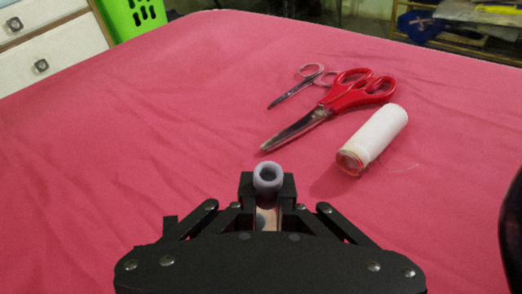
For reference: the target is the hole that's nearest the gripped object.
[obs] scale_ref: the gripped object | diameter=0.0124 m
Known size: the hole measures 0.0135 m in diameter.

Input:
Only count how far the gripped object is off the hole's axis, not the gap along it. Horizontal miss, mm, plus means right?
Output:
9.4 mm

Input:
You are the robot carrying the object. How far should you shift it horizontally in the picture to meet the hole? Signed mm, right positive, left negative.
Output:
-9.4 mm

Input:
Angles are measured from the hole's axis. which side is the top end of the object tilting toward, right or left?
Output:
right

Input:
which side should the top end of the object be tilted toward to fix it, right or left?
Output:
left

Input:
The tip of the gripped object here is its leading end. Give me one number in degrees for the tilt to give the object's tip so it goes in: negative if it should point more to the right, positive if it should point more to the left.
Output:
-5°

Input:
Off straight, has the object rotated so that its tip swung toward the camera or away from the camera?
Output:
Away from the camera

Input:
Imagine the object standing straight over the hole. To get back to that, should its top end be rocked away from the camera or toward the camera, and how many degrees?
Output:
Away from the camera, 20 degrees.

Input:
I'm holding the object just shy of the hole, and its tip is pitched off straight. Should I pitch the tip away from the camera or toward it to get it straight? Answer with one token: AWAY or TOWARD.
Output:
TOWARD

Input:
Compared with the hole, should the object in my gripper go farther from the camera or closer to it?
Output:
It should go farther from the camera.
